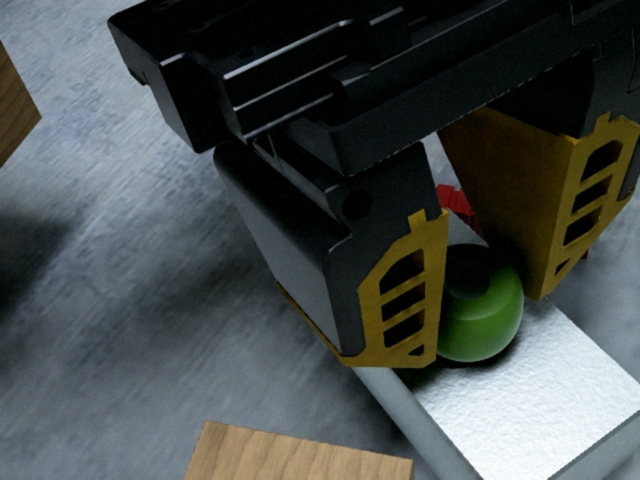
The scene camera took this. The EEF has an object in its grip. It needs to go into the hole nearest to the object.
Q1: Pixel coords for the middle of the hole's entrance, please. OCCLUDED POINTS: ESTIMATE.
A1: (451, 318)
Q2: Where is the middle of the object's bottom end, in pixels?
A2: (464, 322)
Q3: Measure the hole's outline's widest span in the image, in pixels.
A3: 115 px
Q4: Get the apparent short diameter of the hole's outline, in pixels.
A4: 95 px
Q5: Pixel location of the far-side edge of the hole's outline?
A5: (453, 273)
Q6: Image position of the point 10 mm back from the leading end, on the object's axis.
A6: (465, 301)
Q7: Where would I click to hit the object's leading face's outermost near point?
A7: (463, 364)
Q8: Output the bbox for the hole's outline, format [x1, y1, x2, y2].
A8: [395, 273, 509, 368]
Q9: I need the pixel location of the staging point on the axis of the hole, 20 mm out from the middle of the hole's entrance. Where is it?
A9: (452, 275)
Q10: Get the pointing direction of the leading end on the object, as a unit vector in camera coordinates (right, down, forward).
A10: [0.12, 0.61, 0.78]
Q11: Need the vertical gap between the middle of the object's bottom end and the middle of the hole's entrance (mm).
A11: 4.8 mm
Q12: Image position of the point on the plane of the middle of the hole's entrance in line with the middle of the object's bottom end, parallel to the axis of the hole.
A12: (464, 331)
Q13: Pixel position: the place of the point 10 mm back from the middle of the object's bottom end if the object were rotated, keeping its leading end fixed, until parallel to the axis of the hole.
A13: (465, 301)
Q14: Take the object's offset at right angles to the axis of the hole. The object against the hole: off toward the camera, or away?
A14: toward the camera
